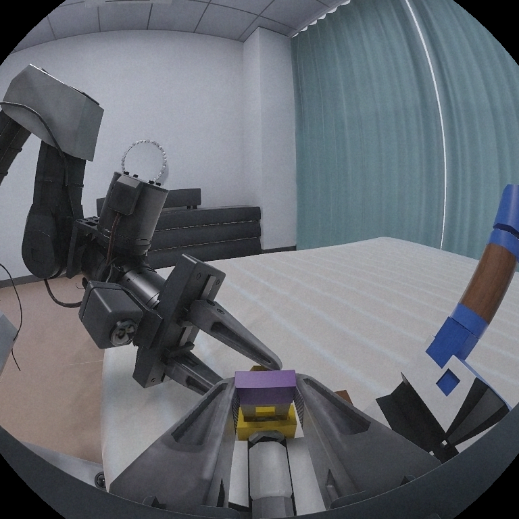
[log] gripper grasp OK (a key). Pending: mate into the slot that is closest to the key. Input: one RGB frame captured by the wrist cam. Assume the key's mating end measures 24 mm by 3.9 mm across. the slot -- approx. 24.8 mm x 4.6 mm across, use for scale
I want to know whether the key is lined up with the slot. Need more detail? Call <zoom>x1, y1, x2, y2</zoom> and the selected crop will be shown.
<zoom>210, 320, 320, 430</zoom>
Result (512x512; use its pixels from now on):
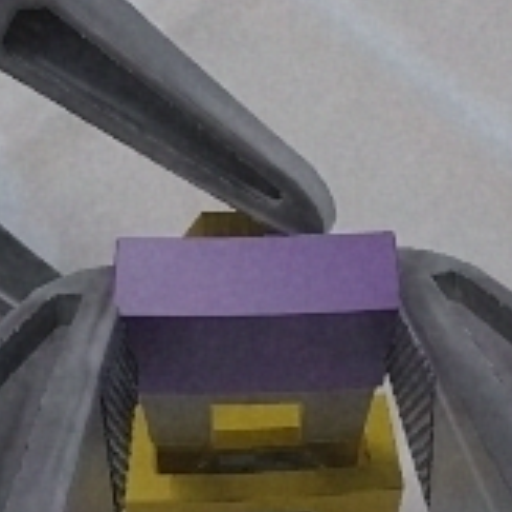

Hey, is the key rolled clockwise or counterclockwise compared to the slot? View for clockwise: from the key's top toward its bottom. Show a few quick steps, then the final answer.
Across its bottom, its midline runs from (159, 437) to (353, 432)
Matched to the slot, that would run from (159, 440) to (353, 429)
So it's rolled about 2° clockwise
=> clockwise

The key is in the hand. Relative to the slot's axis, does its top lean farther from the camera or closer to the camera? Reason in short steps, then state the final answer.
If it were straight, the key would be seen about 35° from end-on
It's seen about 19° from end-on
Its top leans 35 - 19 = 16° closer to the camera, so its bottom points farther from the camera
=> closer

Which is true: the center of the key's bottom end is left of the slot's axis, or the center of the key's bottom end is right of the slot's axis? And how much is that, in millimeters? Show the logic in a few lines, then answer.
Bottom at (256, 437), slot at (260, 450)
Gap along the axis ≈ 2.4 mm
Pushed straight in, it lands at (256, 448)
Its miss has a component of 3.8 px left
Scale that way ≈ 8.58 px/mm
Offset = 3.8 / 8.58 = 0.4 mm
=> 0.4 mm left

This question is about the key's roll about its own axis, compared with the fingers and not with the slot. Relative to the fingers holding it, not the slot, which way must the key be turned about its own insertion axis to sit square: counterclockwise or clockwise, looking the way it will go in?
Counterclockwise

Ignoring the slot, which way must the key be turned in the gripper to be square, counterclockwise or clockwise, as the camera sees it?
It must be turned counterclockwise in the gripper.

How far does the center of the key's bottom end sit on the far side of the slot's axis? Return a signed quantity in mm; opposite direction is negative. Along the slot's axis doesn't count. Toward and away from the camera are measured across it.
0.3
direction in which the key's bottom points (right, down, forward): [0.02, 0.86, 0.52]
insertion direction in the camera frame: [0.01, 0.96, 0.27]
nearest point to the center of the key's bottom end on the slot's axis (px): (260, 439)
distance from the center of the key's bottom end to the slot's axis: 0.5 mm
